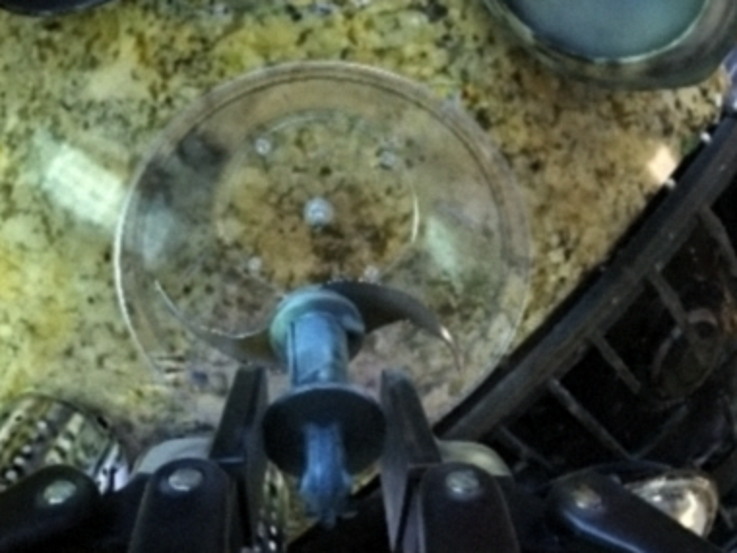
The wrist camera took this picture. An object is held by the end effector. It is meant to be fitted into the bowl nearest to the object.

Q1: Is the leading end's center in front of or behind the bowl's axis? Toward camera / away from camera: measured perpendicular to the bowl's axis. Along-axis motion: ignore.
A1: behind
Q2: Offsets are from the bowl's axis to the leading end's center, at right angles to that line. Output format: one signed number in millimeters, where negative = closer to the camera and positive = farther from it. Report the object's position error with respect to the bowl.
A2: 11
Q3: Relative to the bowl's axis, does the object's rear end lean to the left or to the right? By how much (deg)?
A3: 1.3 degrees left
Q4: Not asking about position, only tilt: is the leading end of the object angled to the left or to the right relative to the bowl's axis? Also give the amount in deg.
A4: 1.3 degrees right
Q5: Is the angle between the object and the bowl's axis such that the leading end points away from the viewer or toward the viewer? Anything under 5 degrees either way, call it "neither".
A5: neither
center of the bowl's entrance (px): x=325, y=288
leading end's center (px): x=316, y=320
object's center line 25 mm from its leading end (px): x=316, y=363
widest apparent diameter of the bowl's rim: 400 px
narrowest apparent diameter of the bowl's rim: 374 px
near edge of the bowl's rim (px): x=309, y=69
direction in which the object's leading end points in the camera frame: [0.00, -0.47, 0.88]
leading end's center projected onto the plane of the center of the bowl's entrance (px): x=316, y=319
